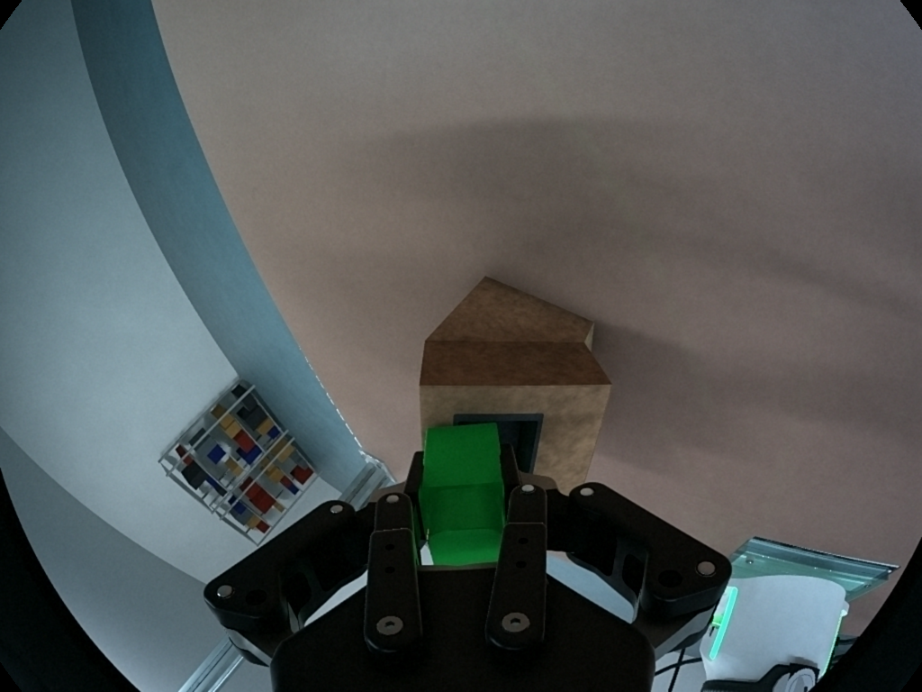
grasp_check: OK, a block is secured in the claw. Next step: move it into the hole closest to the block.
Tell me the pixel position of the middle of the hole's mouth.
[493, 474]

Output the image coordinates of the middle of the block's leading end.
[466, 474]

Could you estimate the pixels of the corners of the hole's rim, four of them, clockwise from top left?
[458, 421], [538, 420], [520, 514], [455, 516]

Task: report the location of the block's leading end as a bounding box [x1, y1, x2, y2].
[426, 421, 500, 516]

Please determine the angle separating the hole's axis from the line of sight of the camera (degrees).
46.0 deg

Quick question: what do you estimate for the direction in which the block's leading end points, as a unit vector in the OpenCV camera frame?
[-0.01, -0.43, 0.90]

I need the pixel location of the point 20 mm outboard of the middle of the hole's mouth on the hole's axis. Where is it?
[497, 504]

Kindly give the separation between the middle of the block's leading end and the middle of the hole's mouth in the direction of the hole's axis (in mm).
1.7 mm

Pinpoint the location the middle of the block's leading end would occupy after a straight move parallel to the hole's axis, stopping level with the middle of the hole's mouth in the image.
[466, 472]

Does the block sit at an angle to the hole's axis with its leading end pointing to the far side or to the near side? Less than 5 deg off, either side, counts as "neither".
neither

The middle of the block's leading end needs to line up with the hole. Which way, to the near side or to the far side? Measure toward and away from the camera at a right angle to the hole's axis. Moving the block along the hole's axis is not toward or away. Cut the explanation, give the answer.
far side

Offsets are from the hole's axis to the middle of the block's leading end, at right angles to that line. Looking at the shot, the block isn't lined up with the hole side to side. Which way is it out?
Left

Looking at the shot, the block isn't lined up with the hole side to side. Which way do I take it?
Right

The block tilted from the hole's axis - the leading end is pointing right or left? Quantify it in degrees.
right, 0.7 deg

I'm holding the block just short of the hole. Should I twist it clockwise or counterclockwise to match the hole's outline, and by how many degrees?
Clockwise, 6.4 degrees.

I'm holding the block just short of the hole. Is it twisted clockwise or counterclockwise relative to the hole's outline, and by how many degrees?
Counterclockwise, 6.4 degrees.
